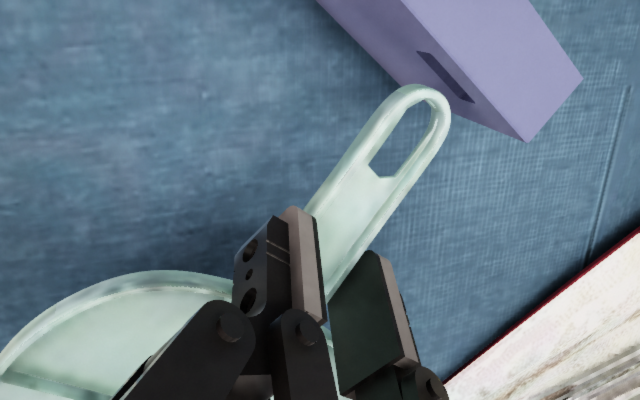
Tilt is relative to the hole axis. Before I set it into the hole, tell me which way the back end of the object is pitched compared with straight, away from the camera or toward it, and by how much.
Away from the camera by 3°
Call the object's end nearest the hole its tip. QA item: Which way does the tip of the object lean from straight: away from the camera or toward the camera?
The tip leans 3° toward the camera.
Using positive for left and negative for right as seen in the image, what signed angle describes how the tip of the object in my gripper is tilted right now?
4°
